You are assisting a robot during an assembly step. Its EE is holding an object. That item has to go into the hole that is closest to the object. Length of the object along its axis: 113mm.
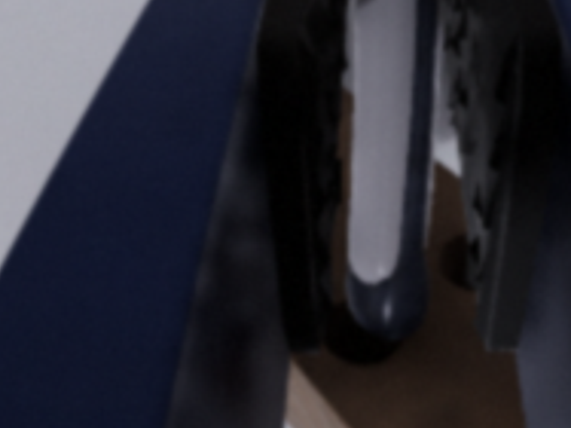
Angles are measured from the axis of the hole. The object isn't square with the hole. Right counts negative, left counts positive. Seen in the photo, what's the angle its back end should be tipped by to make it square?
8°
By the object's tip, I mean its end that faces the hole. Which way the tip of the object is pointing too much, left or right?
It points too much to the left.
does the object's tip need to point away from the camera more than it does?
yes
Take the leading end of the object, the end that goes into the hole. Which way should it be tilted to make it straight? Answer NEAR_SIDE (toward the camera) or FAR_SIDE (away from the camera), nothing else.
FAR_SIDE
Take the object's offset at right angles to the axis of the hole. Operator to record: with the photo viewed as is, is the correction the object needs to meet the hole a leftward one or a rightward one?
Leftward
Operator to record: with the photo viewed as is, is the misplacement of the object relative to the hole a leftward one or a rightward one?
Rightward
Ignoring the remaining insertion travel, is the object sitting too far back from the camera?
No.
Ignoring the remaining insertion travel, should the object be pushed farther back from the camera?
Yes.
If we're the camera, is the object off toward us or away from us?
toward us
